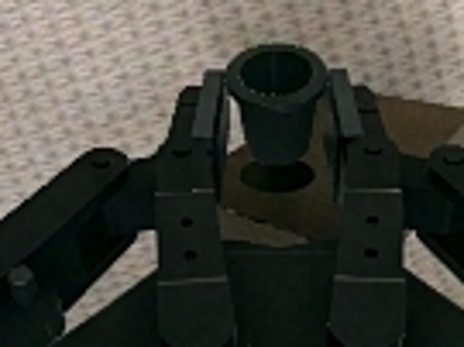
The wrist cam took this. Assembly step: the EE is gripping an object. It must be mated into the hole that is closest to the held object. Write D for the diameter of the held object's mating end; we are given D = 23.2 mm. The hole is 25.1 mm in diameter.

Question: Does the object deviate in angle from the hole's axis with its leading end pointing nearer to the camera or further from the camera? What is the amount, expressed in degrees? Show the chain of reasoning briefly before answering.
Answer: If it were straight, the object would be seen about 64° from end-on
It's seen about 44° from end-on
Its tail end leans 64 - 44 = 20° nearer to the camera, so its leading end points further from the camera
Final answer: 20° further

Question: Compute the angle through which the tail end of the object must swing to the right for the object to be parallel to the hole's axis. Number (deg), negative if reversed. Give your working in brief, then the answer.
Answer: Leading end at (277, 144)
30 mm back along its center line: (276, 72)
If it were straight, that would be at (277, 56)
The difference has a component of 1.4 px to the left
At about 3.4 px/mm, that's 1.4 / 3.4 = 0.4 mm
Its tail end leans asin(0.4 / 30) = 1° that way, so its leading end points to the right
Final answer: 1
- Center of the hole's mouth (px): (277, 174)
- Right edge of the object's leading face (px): (310, 143)
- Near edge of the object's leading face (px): (277, 167)
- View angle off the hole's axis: 61°
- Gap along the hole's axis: 14.2 mm
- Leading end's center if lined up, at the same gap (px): (277, 137)
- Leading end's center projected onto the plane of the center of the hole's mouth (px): (277, 182)
